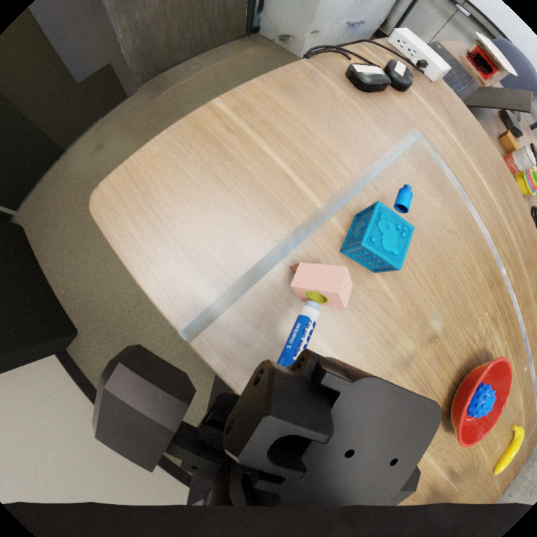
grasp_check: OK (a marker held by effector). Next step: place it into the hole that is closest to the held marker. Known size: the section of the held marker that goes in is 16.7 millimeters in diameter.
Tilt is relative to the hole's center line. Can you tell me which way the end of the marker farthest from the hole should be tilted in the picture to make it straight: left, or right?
Right
